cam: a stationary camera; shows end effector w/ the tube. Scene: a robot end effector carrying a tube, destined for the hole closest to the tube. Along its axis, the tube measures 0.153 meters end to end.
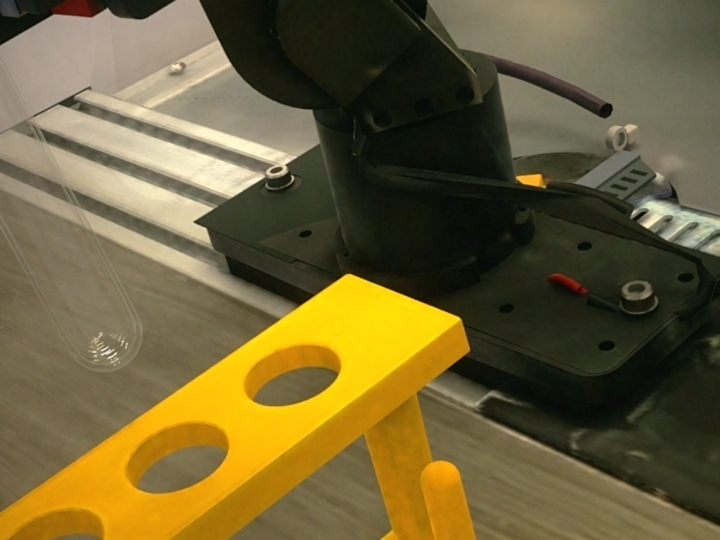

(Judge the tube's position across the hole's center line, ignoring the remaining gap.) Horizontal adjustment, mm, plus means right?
3.9 mm
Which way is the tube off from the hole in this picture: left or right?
left
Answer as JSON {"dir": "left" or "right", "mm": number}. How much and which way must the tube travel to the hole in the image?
{"dir": "right", "mm": 3.9}
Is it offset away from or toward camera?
Away
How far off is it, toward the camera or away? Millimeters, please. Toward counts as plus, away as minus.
-1.8 mm
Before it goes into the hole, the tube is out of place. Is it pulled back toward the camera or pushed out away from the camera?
Pushed out
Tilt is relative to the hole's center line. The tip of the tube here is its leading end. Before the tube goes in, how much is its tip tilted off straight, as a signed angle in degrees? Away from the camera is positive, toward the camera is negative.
-9.6°
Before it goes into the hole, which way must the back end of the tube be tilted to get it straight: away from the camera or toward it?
The back end must be tilted 9.6° toward the camera.
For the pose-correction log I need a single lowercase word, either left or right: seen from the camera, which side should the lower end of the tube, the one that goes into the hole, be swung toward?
left
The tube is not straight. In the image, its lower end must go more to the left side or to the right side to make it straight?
left
